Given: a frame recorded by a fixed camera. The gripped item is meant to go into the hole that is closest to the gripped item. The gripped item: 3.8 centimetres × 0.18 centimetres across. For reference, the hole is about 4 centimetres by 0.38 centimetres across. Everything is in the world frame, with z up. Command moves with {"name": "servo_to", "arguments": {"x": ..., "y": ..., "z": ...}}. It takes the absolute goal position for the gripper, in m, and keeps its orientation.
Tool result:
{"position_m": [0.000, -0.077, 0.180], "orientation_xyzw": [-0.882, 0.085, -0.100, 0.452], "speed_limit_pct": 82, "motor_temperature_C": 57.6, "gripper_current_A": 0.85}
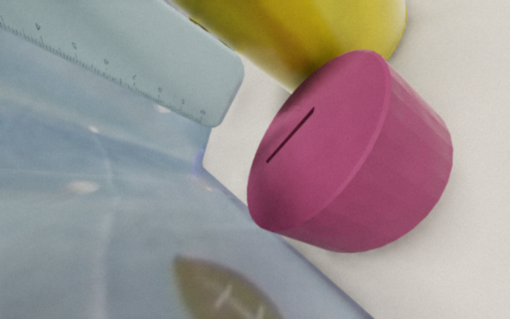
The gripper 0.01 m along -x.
{"name": "servo_to", "arguments": {"x": -0.010, "y": -0.077, "z": 0.180}}
